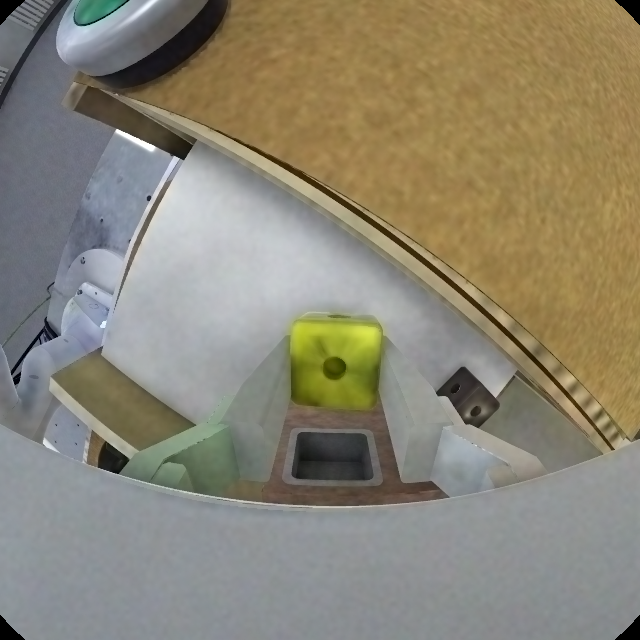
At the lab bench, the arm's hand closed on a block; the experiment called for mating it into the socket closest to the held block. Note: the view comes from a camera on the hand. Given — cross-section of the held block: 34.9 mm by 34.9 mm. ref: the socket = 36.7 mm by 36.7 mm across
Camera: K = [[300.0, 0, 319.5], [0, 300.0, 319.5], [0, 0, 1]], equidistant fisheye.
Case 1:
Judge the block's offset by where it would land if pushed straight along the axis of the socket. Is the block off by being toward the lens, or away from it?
Away from the lens, 3.0 mm.
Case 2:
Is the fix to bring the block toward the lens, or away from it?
Toward the lens, 3.0 mm.
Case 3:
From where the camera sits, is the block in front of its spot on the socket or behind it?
behind
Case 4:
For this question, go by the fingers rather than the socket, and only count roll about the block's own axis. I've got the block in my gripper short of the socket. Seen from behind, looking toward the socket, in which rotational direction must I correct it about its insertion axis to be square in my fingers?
Counter-clockwise
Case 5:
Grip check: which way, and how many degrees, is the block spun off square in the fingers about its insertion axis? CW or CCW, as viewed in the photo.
CW 4°
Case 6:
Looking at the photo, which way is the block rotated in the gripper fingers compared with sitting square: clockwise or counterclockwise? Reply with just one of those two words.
clockwise
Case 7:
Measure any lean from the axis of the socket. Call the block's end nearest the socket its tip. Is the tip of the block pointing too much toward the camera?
Yes
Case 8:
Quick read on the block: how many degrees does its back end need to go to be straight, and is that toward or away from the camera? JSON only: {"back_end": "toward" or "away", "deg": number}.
{"back_end": "toward", "deg": 6}
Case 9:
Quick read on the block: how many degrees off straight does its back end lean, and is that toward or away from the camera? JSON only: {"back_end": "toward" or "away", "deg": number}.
{"back_end": "away", "deg": 6}
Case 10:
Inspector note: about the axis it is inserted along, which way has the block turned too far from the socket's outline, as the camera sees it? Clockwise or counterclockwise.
clockwise
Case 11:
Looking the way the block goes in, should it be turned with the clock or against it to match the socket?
Against it
